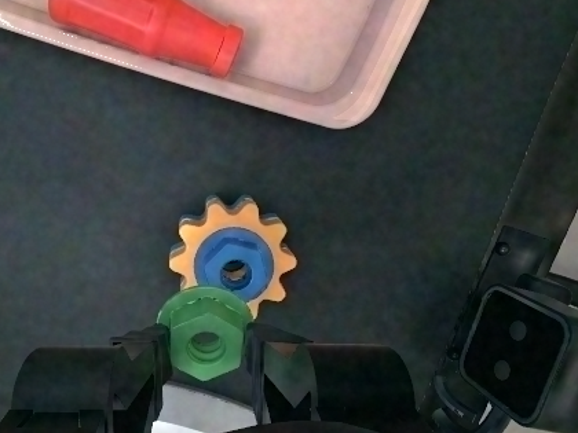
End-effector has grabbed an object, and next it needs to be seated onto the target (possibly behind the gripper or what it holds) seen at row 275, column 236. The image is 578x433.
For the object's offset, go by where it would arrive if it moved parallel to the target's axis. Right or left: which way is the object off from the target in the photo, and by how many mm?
Left, 14.6 mm
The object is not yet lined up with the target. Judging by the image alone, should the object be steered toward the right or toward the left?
Toward the right
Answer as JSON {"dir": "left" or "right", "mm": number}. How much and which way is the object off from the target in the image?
{"dir": "left", "mm": 14.6}
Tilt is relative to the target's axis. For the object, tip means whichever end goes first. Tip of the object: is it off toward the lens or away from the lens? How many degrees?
Toward the lens, 10°
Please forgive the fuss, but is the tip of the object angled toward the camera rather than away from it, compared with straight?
Yes
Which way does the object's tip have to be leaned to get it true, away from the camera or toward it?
Away
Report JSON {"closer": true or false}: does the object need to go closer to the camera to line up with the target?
{"closer": true}
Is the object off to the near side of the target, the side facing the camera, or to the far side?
far
